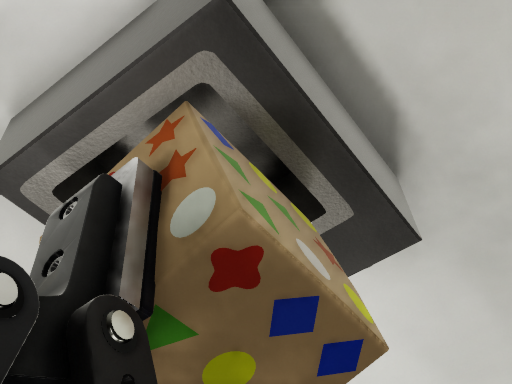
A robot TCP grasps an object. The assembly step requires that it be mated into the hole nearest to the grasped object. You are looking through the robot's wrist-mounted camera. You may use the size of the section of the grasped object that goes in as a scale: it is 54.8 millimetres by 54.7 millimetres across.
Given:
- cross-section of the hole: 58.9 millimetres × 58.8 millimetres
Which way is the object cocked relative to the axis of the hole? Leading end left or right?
left
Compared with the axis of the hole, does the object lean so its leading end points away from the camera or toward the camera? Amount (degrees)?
12° away
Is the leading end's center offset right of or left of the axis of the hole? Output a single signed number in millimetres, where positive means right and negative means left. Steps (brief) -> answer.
Leading end at (181, 226), hole at (192, 202)
Gap along the axis ≈ 10.7 mm
Pushed straight in, it lands at (183, 201)
Its miss has a component of 9.9 px left
Scale that way ≈ 3.41 px/mm
Offset = 9.9 / 3.41 = 2.9 mm
Final answer: -2.9
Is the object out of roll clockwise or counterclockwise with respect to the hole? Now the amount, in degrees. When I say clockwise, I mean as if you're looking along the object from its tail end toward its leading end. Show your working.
Across its leading end, its midline runs from (114, 287) to (252, 162)
Matched to the hole, that would run from (112, 286) to (253, 164)
So it's rolled about 1° counterclockwise
Final answer: 1° counterclockwise
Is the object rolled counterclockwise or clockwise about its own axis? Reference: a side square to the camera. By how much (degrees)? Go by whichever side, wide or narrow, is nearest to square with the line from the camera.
29° counterclockwise
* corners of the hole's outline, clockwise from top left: (46, 192), (205, 77), (328, 212), (183, 293)
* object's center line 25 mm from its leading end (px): (198, 280)
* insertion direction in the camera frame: [-0.06, -0.65, 0.76]
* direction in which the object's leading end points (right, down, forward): [-0.28, -0.48, 0.83]
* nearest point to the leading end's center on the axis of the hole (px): (191, 227)
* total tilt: 16°
